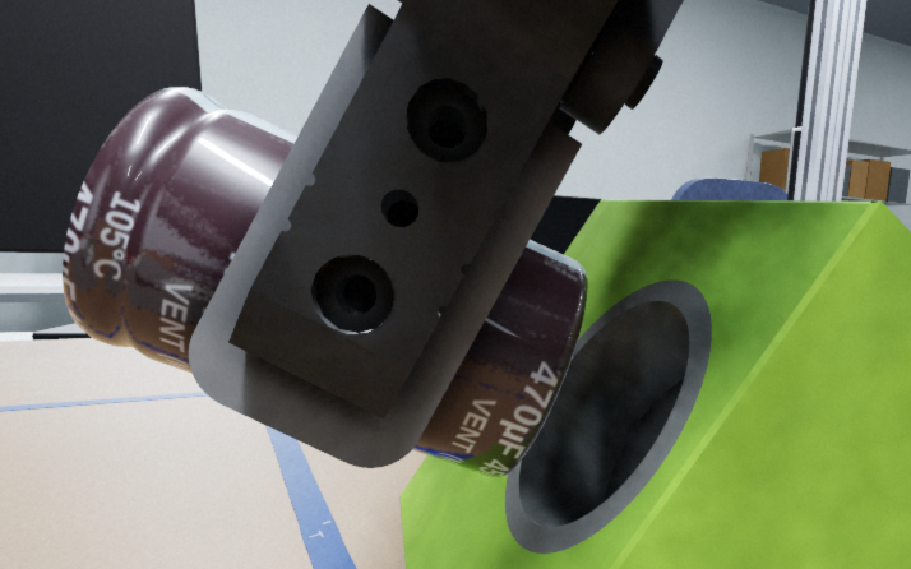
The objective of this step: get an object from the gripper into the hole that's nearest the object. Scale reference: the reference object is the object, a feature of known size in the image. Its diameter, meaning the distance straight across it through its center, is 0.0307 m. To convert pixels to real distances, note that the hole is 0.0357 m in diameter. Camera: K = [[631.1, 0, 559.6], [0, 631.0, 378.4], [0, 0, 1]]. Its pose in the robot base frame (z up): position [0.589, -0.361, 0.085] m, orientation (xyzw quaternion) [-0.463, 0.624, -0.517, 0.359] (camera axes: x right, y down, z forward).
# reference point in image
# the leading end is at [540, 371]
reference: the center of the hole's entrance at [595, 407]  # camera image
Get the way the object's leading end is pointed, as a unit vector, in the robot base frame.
[-0.14, -0.92, -0.37]

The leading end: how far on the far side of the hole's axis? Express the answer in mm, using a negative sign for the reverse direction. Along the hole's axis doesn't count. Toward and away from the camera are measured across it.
0

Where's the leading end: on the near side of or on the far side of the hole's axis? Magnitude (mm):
0 mm

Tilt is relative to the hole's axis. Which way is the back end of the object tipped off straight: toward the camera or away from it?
The back end is tipped away from the camera.

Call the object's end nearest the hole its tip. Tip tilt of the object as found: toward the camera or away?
As found, the tip is tilted 8° toward the camera.

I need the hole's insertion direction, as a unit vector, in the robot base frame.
[0.00, -0.84, -0.55]

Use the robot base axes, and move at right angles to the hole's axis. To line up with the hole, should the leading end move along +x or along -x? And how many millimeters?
0 mm

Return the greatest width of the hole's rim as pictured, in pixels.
257 px

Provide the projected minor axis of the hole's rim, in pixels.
116 px

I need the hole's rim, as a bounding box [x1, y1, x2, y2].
[519, 301, 689, 527]

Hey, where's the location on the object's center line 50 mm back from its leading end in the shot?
[147, 215]

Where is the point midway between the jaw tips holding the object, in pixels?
[351, 348]

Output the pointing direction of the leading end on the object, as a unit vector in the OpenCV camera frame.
[0.90, 0.36, 0.23]

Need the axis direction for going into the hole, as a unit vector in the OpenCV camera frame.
[0.78, 0.51, 0.38]

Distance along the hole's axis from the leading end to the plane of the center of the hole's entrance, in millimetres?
10 mm

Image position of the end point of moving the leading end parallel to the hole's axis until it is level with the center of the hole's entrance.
[596, 407]
